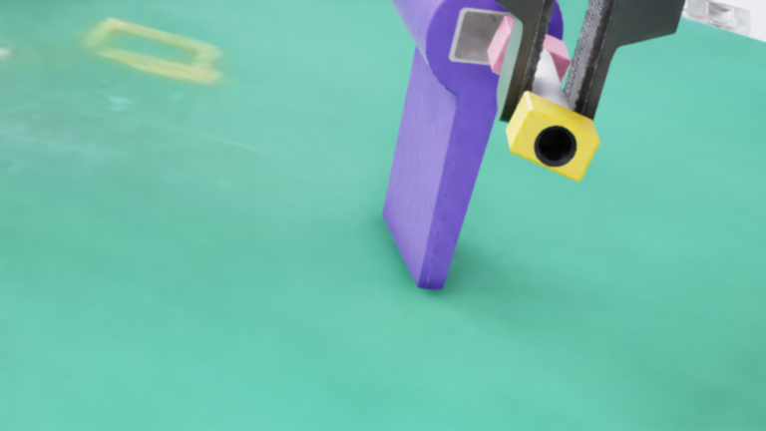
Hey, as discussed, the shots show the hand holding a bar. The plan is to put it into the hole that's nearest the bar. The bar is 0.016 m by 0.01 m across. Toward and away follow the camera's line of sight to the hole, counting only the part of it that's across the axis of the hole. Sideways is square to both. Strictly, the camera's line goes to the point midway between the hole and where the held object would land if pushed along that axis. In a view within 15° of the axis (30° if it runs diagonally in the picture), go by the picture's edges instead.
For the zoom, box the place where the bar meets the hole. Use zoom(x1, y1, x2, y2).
zoom(410, 0, 700, 290)
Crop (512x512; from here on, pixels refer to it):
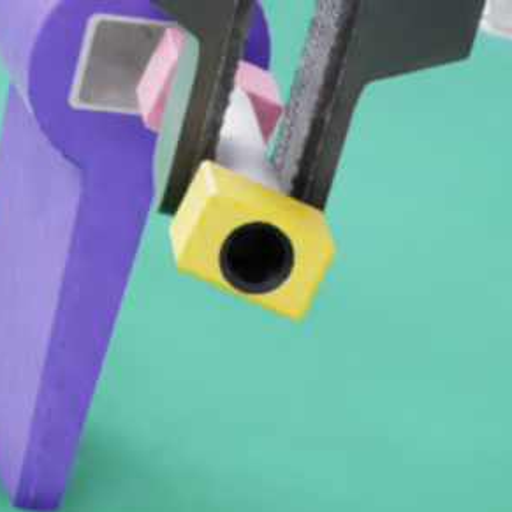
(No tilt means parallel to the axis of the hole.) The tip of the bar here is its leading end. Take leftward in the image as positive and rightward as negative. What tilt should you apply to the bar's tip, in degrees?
4°
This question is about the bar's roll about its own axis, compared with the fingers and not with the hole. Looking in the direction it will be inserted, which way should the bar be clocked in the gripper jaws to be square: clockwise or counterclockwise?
Counterclockwise
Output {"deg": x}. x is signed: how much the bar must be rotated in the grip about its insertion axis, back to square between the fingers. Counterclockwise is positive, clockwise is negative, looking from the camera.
{"deg": 12}
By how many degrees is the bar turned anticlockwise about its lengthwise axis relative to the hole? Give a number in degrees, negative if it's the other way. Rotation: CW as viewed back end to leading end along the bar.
-14
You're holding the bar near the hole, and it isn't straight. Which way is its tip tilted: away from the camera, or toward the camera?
away
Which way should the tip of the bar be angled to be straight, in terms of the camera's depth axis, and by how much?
Toward the camera, 17°
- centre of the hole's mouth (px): (151, 68)
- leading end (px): (204, 83)
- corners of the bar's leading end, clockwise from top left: (166, 25), (275, 74), (242, 141), (134, 92)
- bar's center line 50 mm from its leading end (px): (234, 181)
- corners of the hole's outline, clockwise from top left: (97, 19), (225, 33), (203, 116), (76, 102)
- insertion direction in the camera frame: [-0.24, -0.48, 0.85]
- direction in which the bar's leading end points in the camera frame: [-0.02, -0.30, 0.95]
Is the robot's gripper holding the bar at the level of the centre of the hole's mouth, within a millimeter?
no
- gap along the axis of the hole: 7.6 mm
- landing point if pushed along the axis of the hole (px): (188, 59)
